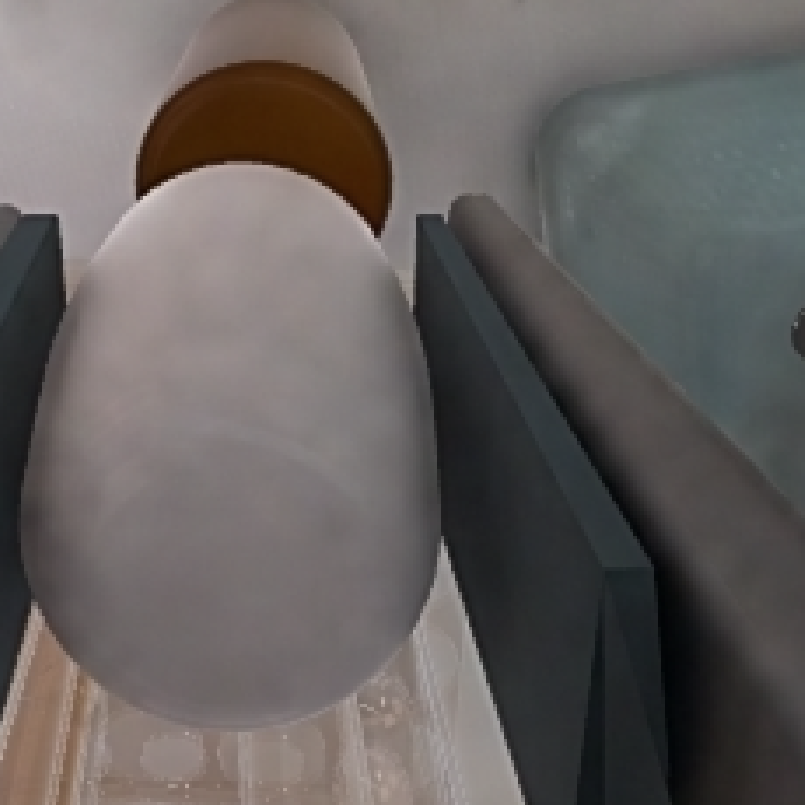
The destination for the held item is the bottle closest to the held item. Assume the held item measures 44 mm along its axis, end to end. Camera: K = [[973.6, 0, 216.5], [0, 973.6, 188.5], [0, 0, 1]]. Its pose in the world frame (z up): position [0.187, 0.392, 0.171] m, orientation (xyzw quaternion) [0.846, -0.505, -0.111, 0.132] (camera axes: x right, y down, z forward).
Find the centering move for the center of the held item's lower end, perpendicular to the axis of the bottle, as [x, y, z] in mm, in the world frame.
[3.5, -0.4, 0.0]
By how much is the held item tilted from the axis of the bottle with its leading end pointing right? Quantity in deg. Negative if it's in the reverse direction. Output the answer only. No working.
0
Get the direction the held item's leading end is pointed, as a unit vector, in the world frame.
[-0.13, -0.06, -0.99]
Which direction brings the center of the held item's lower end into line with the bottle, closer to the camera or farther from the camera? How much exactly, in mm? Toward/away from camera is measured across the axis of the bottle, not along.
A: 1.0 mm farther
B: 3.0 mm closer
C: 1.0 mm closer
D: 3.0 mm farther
B
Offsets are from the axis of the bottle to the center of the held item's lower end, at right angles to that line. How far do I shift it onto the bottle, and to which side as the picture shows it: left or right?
1.8 mm to the right
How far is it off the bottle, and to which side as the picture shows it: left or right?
1.8 mm to the left
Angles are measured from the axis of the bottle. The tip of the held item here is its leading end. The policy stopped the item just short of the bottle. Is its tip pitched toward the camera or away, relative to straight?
Its tip is pitched away from the camera.
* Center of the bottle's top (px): (264, 194)
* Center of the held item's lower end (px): (242, 311)
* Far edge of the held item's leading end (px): (236, 452)
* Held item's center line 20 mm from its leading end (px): (237, 395)
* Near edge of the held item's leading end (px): (248, 161)
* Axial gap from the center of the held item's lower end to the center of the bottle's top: 25.2 mm
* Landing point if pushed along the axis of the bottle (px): (248, 217)
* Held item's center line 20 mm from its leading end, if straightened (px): (234, 428)
